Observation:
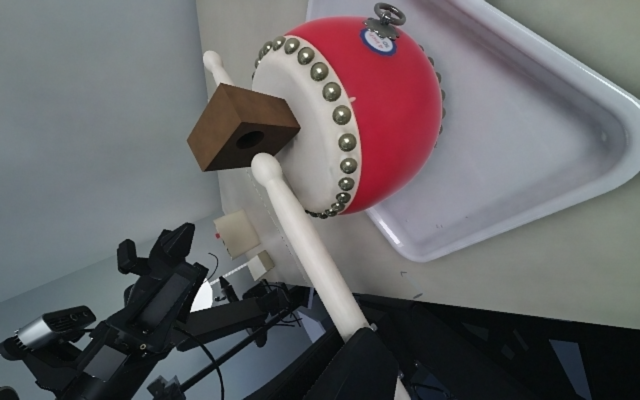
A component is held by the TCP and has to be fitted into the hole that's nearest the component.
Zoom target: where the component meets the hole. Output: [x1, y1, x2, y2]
[210, 100, 340, 230]
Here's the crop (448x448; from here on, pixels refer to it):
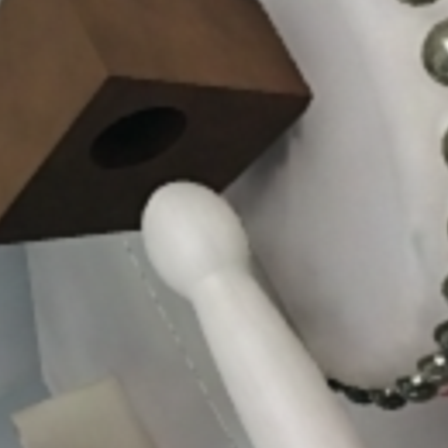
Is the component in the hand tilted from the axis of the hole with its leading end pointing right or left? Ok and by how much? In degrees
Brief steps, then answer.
Leading end at [166, 188]
30 mm back along its center line: [259, 357]
If it were straight, that would be at [258, 359]
The difference has a component of 1.9 px right
At about 6.78 px/mm, that's 1.9 / 6.78 = 0.3 mm
Its tail end leans asin(0.3 / 30) = 1° that way, so its leading end points left
Final answer: 1 deg left
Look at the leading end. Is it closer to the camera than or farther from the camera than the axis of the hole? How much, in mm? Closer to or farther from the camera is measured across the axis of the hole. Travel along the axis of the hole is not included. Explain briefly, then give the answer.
Leading end at [166, 188], hole at [139, 139]
Gap along the axis ≈ 6.5 mm
Pushed straight in, it lands at [146, 152]
Its miss has a component of 15.5 px farther from the camera
Scale that way ≈ 3.11 px/mm
Offset = 15.5 / 3.11 = 5.0 mm
Final answer: 5.0 mm farther
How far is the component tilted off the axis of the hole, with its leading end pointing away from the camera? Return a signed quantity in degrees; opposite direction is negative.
+1
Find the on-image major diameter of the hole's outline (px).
105
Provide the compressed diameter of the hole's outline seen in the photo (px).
50
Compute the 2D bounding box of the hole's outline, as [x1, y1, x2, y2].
[89, 106, 187, 169]
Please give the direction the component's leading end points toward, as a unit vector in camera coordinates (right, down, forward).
[-0.49, -0.86, 0.11]
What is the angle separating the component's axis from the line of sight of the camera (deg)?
66
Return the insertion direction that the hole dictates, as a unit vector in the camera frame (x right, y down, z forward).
[-0.49, -0.87, 0.09]
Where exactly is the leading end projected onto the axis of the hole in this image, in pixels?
[159, 176]
